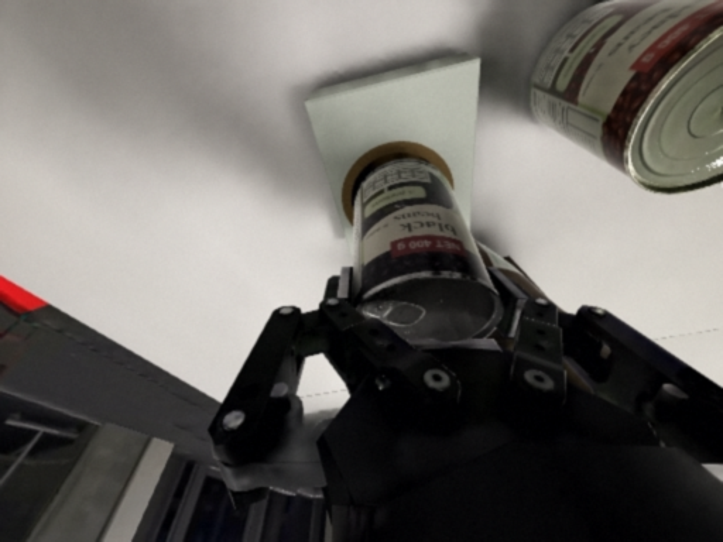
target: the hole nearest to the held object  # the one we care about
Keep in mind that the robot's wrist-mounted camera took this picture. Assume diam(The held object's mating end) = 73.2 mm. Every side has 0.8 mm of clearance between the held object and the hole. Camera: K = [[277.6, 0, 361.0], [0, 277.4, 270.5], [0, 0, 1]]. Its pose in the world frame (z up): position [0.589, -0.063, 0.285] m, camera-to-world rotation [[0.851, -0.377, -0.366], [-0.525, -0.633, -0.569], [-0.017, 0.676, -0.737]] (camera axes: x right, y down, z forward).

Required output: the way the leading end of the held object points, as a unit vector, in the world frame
[0.02, 0.08, -1.00]
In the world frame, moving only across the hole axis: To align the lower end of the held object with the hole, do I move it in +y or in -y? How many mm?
2.7 mm -y
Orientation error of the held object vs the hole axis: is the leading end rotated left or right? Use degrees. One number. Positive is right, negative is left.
0
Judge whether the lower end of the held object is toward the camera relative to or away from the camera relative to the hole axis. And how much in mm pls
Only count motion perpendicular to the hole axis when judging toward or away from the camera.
3.9 mm toward
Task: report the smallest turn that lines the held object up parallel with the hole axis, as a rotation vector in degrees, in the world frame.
[-5, 1, 0]
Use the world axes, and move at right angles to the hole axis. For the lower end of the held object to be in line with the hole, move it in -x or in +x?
-x
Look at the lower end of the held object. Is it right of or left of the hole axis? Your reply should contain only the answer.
Right
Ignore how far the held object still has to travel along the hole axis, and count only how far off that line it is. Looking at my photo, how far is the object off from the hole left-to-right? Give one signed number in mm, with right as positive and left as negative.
+3.4 mm
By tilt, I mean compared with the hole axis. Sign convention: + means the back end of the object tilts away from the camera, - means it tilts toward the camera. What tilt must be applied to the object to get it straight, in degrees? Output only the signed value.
-5
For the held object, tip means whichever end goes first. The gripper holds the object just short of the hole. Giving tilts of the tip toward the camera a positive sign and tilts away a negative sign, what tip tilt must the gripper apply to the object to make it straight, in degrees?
-5°
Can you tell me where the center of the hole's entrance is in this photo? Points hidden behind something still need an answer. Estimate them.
(396, 199)
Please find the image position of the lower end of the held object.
(402, 204)
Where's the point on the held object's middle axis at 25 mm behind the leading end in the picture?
(405, 224)
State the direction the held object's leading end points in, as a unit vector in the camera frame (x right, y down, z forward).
[-0.01, -0.73, 0.68]
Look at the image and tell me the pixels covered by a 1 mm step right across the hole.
1.2
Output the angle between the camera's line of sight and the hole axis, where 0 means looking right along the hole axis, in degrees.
29
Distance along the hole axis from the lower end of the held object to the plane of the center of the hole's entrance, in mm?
16.4 mm
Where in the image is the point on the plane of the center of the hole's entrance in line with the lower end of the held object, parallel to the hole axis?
(400, 194)
